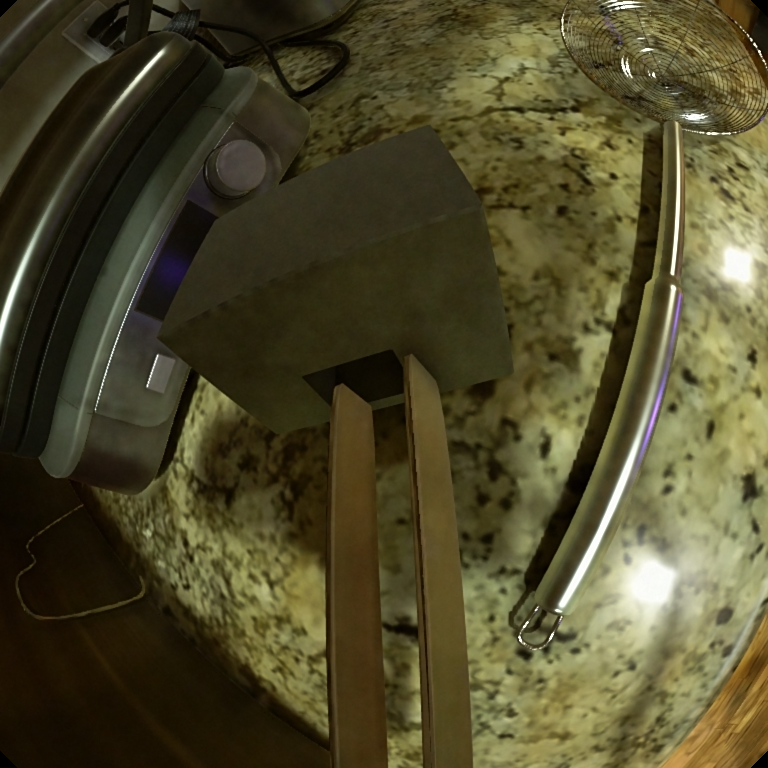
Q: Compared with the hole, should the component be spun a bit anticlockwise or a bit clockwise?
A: clockwise
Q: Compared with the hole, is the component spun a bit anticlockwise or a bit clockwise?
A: anticlockwise
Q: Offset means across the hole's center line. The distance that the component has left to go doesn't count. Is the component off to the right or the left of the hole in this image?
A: The right
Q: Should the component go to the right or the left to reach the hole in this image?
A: The left
